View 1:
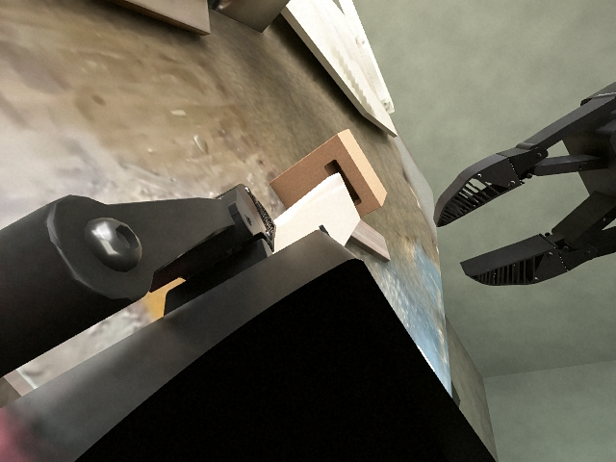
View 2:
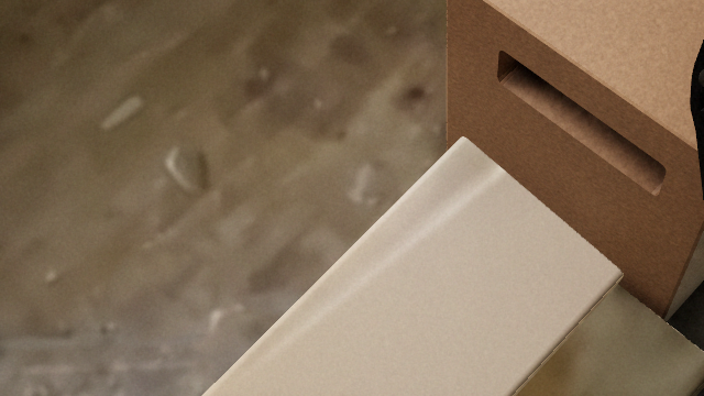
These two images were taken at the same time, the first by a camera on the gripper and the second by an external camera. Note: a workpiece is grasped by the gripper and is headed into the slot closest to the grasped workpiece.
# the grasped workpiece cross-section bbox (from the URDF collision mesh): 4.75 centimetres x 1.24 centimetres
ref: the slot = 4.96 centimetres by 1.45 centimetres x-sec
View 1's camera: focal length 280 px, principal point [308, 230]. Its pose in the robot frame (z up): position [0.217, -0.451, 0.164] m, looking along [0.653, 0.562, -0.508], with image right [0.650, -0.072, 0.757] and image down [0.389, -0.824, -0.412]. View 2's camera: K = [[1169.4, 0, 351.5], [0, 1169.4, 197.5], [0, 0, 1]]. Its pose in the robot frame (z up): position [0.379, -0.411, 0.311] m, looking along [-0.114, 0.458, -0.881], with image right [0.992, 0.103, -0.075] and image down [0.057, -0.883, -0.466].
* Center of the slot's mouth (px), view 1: [342, 184]
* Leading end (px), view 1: [344, 199]
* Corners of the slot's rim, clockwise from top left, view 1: [323, 166], [335, 158], [362, 202], [350, 208]
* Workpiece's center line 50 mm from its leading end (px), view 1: [324, 221]
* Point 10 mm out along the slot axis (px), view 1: [340, 187]
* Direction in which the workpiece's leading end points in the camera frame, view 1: [0.40, -0.43, 0.81]
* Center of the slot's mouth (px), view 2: [577, 122]
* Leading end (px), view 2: [538, 211]
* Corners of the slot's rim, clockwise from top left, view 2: [499, 47], [667, 168], [657, 198], [496, 81]
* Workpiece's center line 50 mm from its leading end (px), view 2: [386, 369]
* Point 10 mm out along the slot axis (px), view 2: [550, 149]
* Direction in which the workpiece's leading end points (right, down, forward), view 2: [0.69, -0.68, 0.23]
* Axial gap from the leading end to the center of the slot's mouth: 25.7 mm
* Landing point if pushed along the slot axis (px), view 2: [610, 137]
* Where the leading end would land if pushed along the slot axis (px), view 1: [350, 190]

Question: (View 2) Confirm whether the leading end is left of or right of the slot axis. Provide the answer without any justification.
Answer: Right

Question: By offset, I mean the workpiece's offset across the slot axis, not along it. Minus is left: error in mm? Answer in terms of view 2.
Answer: 8.0 mm

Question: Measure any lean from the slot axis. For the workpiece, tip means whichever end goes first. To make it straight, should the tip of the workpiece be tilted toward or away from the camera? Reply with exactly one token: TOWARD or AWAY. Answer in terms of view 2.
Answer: AWAY

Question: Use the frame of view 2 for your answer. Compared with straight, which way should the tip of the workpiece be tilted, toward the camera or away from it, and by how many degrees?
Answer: Away from the camera, 4°

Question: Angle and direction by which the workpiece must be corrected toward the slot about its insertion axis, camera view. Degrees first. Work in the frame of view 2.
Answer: 8° counterclockwise

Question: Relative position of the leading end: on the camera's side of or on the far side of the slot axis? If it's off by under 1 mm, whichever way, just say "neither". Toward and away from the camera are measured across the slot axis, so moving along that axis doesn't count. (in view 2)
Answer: Camera's side

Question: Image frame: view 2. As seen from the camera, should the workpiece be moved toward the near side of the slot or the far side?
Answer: far
